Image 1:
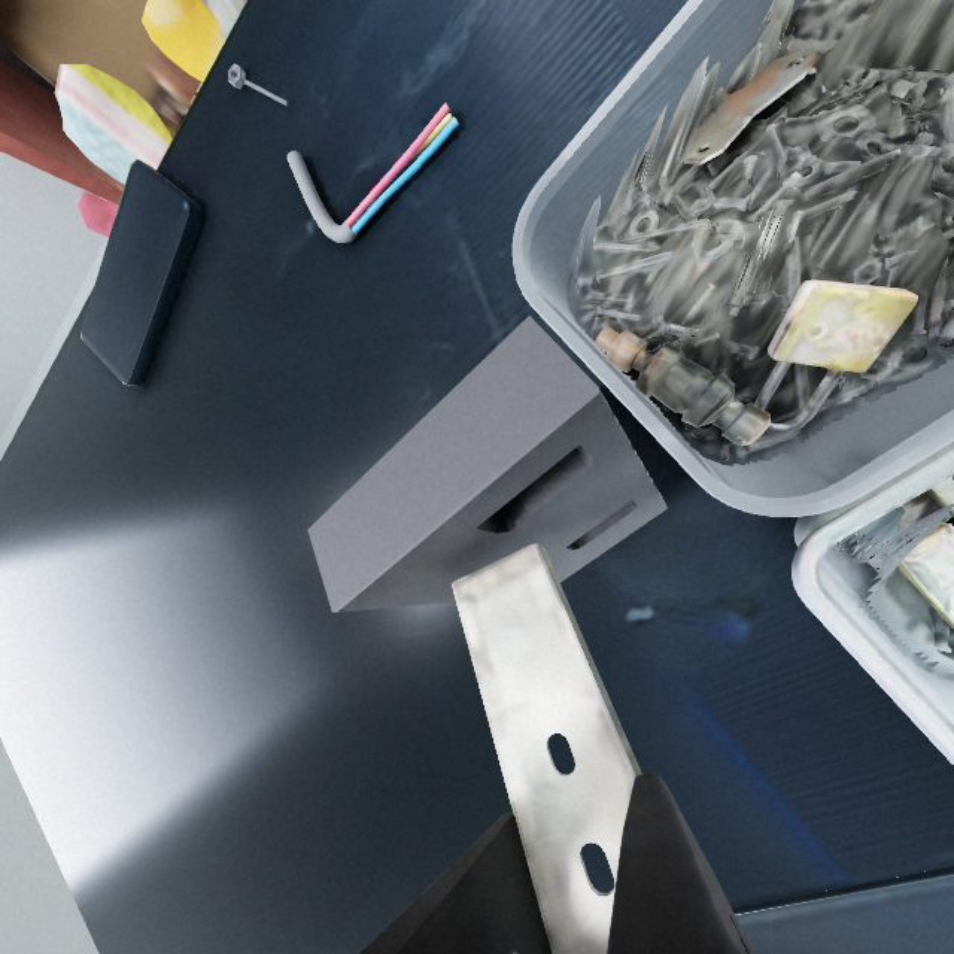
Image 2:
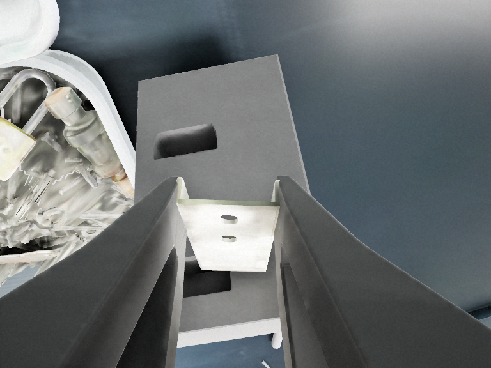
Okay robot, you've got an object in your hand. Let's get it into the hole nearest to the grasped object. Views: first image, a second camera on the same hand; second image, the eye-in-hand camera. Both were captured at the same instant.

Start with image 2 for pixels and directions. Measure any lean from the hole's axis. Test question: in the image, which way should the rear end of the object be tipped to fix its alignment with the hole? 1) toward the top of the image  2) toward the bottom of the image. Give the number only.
1
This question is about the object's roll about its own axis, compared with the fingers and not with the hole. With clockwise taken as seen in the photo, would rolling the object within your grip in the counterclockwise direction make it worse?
No
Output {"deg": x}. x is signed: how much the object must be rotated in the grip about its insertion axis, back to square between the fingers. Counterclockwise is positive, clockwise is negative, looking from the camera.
{"deg": 3}
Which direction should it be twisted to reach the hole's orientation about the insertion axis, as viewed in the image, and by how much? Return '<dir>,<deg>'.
counterclockwise,9
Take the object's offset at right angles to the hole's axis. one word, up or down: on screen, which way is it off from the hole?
up
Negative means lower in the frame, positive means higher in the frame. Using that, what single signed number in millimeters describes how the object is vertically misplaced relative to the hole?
+2.7 mm
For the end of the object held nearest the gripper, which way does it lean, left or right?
right
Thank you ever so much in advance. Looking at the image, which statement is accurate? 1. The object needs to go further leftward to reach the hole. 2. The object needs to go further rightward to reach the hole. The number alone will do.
1
